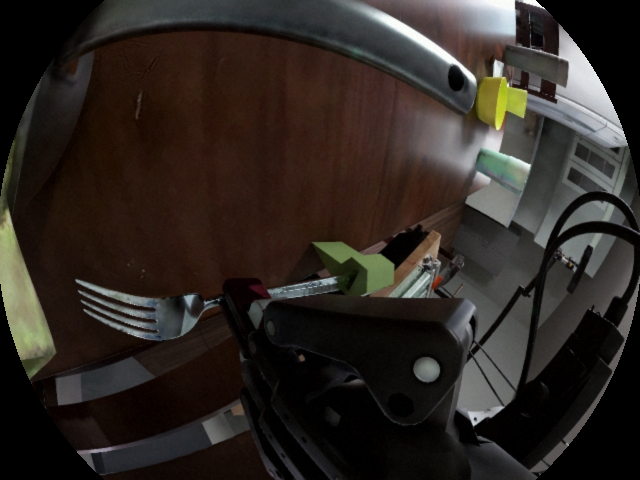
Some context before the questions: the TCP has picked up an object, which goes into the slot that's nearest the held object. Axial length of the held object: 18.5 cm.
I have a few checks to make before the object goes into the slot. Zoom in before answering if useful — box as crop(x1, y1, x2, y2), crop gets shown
crop(260, 210, 380, 330)
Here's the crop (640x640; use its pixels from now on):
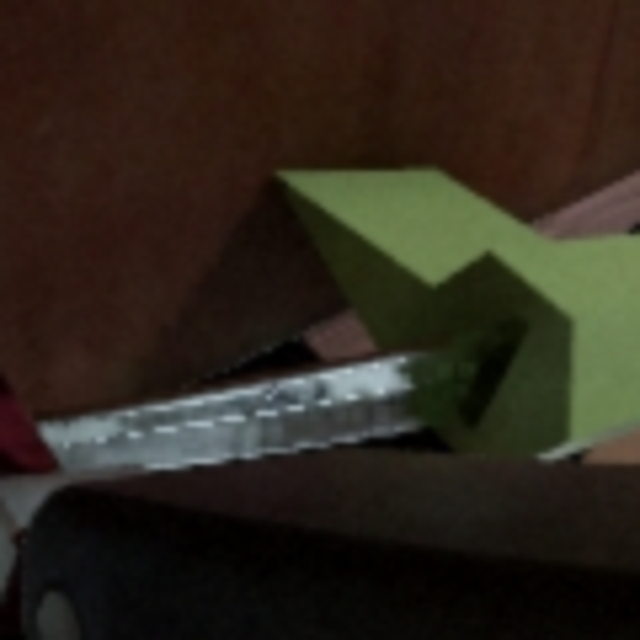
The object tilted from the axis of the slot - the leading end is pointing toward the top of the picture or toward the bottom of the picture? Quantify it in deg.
0 deg
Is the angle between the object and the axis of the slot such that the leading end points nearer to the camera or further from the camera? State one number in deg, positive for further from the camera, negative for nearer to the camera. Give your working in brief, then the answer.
Leading end at [475, 371]
50 mm back along its center line: [249, 417]
If it were straight, that would be at [227, 421]
The difference has a component of 21.1 px nearer to the camera
At about 4.77 px/mm, that's 21.1 / 4.77 = 4.4 mm
Its rear end leans asin(4.4 / 50) = 5° that way, so its leading end points further from the camera
Answer: 5
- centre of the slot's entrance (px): [487, 367]
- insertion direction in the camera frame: [0.73, -0.01, 0.68]
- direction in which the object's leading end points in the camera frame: [0.67, 0.02, 0.74]
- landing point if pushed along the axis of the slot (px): [480, 370]
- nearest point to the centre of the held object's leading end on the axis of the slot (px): [482, 368]
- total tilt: 5 deg
